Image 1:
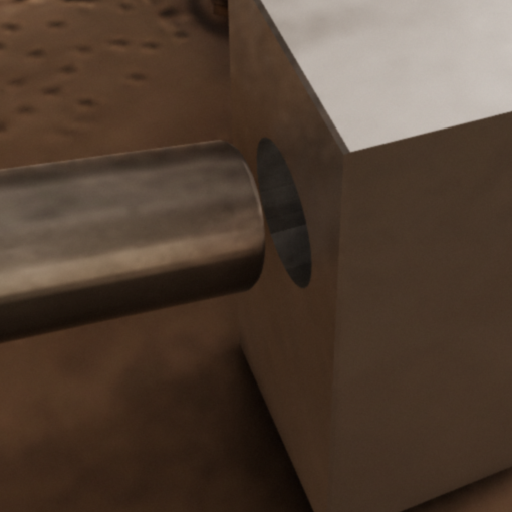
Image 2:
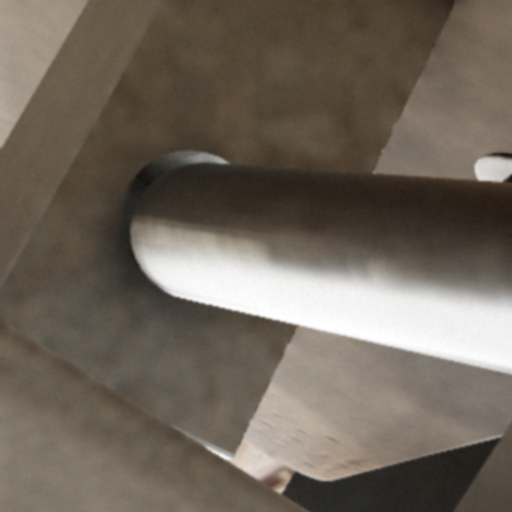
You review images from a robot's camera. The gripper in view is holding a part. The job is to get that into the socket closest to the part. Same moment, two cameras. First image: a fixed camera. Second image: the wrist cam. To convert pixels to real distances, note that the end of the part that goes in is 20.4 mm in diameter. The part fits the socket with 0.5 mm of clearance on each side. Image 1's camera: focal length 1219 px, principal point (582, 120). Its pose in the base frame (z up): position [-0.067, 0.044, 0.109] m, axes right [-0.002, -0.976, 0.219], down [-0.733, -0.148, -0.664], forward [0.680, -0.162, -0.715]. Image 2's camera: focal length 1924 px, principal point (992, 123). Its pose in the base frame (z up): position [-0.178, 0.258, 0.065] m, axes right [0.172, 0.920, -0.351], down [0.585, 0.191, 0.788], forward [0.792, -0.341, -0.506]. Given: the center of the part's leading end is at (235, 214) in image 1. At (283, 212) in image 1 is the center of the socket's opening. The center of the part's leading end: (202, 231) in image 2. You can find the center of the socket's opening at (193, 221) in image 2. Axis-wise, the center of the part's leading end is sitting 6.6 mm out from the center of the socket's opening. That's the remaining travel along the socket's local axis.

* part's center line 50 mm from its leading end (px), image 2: (336, 250)
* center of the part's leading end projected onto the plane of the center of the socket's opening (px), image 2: (182, 234)
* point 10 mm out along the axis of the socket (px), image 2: (223, 215)
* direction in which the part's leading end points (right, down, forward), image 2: [-0.65, -0.01, 0.76]
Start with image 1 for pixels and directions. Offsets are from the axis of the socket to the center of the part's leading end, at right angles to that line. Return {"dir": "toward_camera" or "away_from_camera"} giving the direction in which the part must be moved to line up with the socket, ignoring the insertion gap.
{"dir": "away_from_camera"}
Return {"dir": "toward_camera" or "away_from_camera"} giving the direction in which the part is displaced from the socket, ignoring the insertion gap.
{"dir": "toward_camera"}
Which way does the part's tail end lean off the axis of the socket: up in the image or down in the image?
up
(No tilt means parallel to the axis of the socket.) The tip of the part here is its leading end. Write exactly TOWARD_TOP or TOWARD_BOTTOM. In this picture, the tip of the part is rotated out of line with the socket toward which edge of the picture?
TOWARD_BOTTOM
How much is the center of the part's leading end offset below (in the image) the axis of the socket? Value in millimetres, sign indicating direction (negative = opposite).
-1.4
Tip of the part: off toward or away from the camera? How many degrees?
Away, 8°
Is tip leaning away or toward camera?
away
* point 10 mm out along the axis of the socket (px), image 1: (209, 232)
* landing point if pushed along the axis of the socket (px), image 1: (284, 202)
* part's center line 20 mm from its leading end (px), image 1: (76, 242)
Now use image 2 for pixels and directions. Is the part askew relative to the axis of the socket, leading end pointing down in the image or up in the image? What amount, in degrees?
up, 6 degrees
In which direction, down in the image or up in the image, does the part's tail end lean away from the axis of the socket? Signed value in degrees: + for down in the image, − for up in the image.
+6
